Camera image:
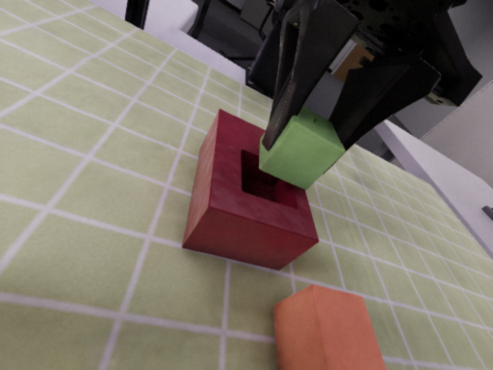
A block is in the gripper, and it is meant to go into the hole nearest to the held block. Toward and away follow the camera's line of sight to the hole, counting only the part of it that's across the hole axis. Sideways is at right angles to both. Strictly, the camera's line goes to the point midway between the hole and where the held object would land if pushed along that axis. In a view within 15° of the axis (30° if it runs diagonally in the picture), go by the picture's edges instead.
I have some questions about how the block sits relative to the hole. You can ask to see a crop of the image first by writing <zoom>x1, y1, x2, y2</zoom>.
<zoom>190, 90, 340, 240</zoom>
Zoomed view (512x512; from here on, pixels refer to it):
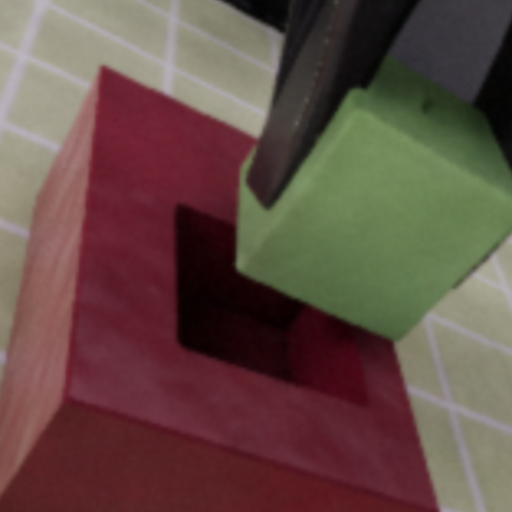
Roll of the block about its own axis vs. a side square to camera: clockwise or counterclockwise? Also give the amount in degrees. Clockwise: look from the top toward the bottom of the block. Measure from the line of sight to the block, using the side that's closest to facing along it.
Counterclockwise, 25°
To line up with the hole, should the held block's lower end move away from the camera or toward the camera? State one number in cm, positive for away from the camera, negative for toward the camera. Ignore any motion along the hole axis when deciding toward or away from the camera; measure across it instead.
-1.67
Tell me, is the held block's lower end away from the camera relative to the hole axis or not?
Yes
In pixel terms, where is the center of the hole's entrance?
(270, 302)
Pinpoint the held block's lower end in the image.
(316, 251)
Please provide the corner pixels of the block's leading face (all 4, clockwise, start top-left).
(239, 164), (381, 237), (401, 349), (235, 270)
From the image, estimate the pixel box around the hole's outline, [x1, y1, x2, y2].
[174, 199, 374, 414]
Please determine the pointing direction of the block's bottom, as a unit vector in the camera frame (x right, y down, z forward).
[-0.48, 0.63, 0.61]
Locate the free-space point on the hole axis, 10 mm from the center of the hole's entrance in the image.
(300, 265)
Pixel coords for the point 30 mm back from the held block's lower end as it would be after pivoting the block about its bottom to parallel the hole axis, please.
(416, 131)
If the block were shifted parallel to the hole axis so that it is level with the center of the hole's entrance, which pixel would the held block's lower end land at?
(302, 268)
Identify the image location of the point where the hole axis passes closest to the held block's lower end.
(284, 284)
